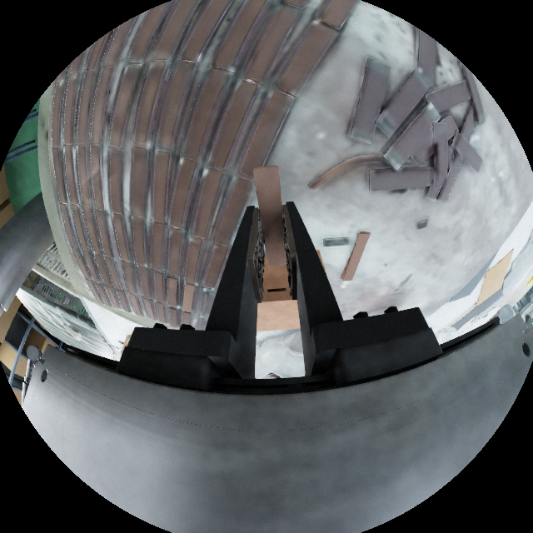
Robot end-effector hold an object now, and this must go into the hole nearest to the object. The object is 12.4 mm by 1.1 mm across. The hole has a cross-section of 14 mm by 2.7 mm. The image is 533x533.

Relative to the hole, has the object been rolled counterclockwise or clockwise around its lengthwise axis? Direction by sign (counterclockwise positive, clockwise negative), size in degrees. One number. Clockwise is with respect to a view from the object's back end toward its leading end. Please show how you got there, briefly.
Across its leading end, its midline runs from (268, 266) to (285, 265)
Matched to the hole, that would run from (268, 266) to (285, 265)
So it's rolled about 0°
So: 0
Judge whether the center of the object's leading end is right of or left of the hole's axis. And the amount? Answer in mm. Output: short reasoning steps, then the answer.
Leading end at (277, 265), hole at (276, 290)
Gap along the axis ≈ 30.3 mm
Pushed straight in, it lands at (280, 293)
Its miss has a component of 2.9 px right
Scale that way ≈ 1.28 px/mm
Offset = 2.9 / 1.28 = 2.3 mm
So: Right, 2.3 mm
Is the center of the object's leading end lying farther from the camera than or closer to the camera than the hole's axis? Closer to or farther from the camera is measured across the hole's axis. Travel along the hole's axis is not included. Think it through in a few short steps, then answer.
Leading end at (277, 265), hole at (276, 290)
Gap along the axis ≈ 30.3 mm
Pushed straight in, it lands at (280, 293)
Its miss has a component of 3.8 px closer to the camera
Scale that way ≈ 1.01 px/mm
Offset = 3.8 / 1.01 = 3.8 mm
So: Closer
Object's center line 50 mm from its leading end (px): (269, 195)
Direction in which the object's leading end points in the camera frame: [0.11, 0.71, 0.69]
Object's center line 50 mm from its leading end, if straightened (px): (268, 195)
